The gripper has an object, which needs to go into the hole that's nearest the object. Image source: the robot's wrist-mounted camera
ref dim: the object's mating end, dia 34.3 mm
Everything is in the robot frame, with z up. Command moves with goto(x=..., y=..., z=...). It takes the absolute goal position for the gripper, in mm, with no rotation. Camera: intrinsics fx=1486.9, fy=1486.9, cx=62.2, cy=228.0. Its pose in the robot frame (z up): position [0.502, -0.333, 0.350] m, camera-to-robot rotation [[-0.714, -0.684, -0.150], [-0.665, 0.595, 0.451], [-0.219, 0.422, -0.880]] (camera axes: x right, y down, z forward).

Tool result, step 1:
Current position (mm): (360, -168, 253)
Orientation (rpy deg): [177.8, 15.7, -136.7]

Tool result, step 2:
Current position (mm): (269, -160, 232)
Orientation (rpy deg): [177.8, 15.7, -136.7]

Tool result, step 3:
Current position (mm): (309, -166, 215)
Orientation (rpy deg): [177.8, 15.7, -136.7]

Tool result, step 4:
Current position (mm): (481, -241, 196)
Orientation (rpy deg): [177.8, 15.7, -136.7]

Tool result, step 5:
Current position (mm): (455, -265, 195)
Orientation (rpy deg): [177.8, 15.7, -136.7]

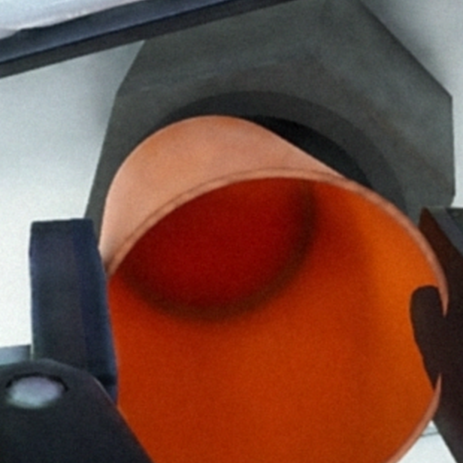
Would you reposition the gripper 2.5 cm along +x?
goto(x=480, y=-265, z=195)
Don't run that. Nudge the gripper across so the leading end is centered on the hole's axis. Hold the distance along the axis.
goto(x=447, y=-266, z=195)
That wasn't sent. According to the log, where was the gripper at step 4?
(481, -241, 196)
